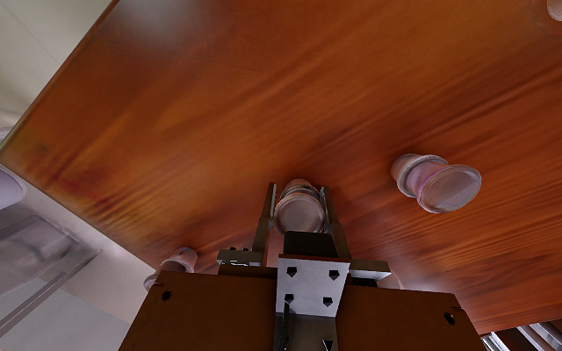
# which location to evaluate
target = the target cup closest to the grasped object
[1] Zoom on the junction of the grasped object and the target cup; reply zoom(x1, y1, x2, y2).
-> zoom(250, 160, 350, 260)
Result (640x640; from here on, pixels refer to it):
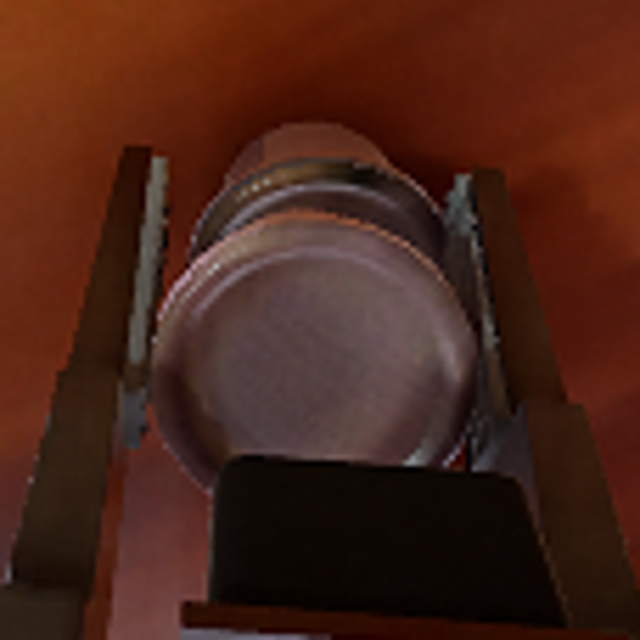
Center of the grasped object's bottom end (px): (300, 306)
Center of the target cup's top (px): (321, 284)
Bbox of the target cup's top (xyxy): [188, 167, 458, 388]
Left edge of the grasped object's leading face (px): (199, 317)
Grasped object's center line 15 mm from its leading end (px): (307, 348)
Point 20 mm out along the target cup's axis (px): (333, 372)
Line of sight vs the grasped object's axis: 21.9°
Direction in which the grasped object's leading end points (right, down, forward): [0.04, -0.18, 0.98]
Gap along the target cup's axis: 5 mm
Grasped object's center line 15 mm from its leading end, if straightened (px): (308, 374)
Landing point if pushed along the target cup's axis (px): (298, 285)
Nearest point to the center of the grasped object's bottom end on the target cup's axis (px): (324, 304)

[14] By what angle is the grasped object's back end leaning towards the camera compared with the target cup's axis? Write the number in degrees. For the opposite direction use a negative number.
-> 15.4

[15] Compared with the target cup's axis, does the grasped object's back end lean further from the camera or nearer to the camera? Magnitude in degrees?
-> 15.4° nearer
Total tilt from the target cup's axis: 15.5°
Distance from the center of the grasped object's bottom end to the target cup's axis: 3 mm
